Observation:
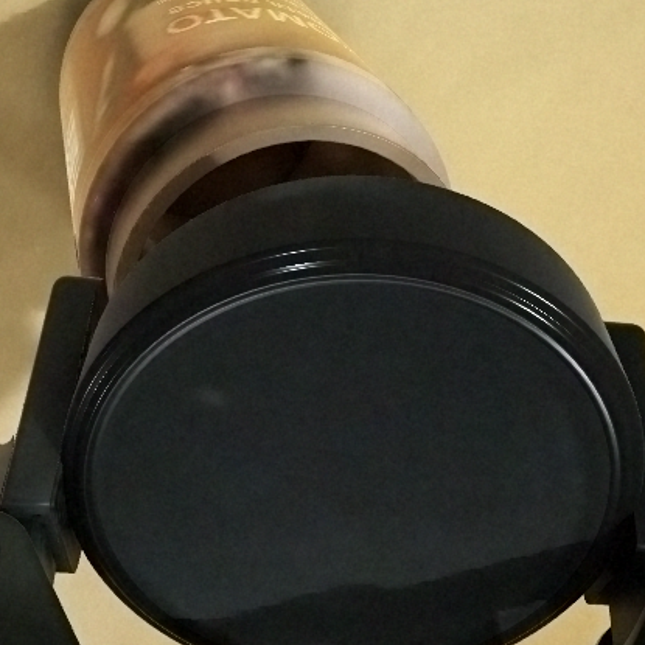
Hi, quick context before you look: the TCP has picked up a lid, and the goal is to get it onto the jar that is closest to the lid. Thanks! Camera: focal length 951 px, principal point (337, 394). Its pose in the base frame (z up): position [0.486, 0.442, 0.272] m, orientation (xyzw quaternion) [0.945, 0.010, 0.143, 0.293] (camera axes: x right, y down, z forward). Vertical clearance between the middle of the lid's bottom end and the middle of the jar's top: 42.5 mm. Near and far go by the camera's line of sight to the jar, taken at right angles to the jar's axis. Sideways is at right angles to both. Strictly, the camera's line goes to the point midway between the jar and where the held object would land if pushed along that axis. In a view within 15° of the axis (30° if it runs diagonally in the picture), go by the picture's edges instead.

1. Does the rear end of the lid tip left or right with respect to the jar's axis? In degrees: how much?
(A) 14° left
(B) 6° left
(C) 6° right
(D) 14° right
A
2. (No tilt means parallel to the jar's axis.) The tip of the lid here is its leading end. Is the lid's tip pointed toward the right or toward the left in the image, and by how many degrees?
Toward the right, 14°
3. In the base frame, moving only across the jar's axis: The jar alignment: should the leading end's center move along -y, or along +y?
-y
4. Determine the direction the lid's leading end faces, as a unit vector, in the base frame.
[0.25, 0.04, -0.97]
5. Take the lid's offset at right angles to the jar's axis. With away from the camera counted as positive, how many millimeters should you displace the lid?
5.5 mm
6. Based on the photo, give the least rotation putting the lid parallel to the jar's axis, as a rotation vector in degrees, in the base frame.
[-2, 15, 0]
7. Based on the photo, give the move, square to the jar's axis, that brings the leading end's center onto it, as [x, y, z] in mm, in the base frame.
[3.3, -4.5, 0.0]
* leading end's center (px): (350, 421)
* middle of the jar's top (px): (299, 304)
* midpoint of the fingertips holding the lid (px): (350, 294)
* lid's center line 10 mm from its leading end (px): (351, 467)
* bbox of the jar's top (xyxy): [112, 124, 471, 451]
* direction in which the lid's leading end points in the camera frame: [-0.01, -0.58, 0.81]
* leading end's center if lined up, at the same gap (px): (368, 445)
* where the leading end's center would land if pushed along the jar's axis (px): (283, 282)
